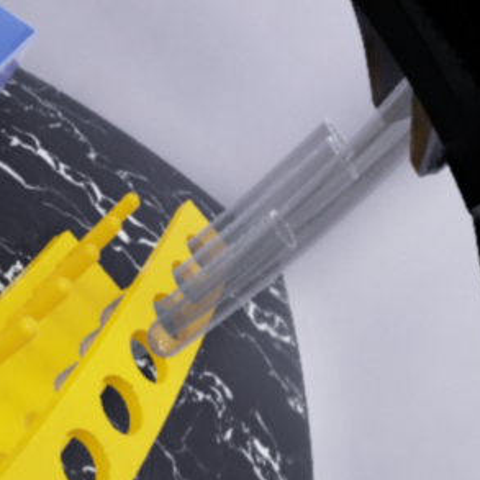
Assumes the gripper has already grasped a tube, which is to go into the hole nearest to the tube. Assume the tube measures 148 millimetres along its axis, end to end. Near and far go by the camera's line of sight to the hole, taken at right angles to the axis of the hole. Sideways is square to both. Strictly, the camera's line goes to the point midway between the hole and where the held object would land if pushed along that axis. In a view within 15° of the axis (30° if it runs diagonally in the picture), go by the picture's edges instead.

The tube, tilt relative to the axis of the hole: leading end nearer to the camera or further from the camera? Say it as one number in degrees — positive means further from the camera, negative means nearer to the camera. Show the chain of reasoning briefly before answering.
If it were straight, the tube would be seen about 57° from end-on
It's seen about 54° from end-on
Its rear end leans 57 - 54 = 3° nearer to the camera, so its leading end points further from the camera
Answer: 3

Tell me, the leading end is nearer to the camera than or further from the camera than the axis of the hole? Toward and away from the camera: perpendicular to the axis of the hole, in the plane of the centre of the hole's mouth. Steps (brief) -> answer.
Leading end at (153, 346), hole at (149, 356)
Gap along the axis ≈ 1.7 mm
Pushed straight in, it lands at (150, 348)
Its miss has a component of 3.9 px further from the camera
Scale that way ≈ 1.37 px/mm
Offset = 3.9 / 1.37 = 2.8 mm
Answer: further

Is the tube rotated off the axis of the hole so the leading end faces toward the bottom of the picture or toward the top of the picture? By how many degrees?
2° down

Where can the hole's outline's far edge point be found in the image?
(162, 348)

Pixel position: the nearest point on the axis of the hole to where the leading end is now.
(152, 354)
